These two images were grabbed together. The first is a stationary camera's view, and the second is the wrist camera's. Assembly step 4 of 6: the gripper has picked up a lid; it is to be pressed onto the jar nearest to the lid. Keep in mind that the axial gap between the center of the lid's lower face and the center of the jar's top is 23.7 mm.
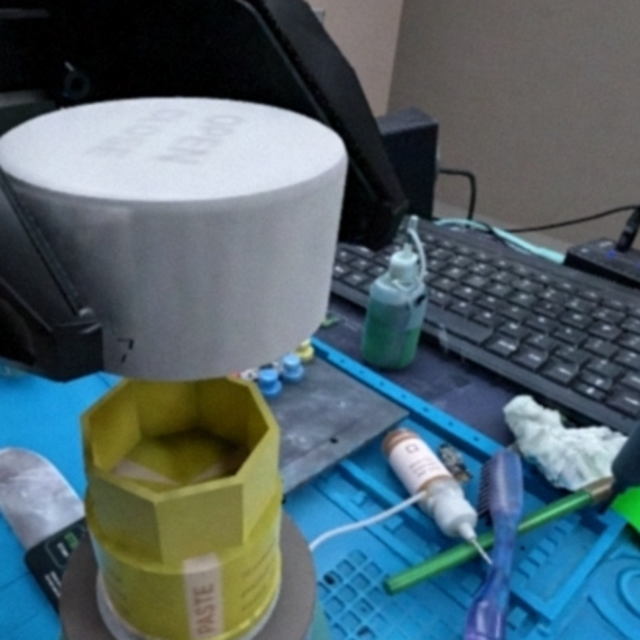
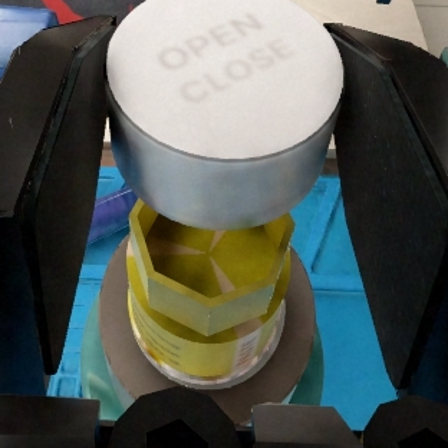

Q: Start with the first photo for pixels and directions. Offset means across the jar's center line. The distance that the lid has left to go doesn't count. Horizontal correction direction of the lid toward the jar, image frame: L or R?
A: L
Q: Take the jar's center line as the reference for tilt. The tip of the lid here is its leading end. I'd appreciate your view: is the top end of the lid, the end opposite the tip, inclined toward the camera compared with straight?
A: Yes
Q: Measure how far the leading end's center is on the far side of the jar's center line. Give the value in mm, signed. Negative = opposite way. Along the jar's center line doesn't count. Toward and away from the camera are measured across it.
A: -3
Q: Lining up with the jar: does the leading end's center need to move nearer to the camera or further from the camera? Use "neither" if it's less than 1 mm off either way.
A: Further
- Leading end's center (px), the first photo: [181, 289]
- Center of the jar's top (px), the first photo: [178, 422]
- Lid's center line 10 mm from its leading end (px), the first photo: [177, 207]
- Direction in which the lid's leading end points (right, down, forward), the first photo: [-0.02, 0.78, 0.63]
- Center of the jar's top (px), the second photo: [211, 219]
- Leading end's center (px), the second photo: [218, 129]
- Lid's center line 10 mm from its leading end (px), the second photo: [221, 89]
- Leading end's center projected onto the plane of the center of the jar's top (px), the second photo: [211, 200]
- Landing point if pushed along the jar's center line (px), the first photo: [192, 434]
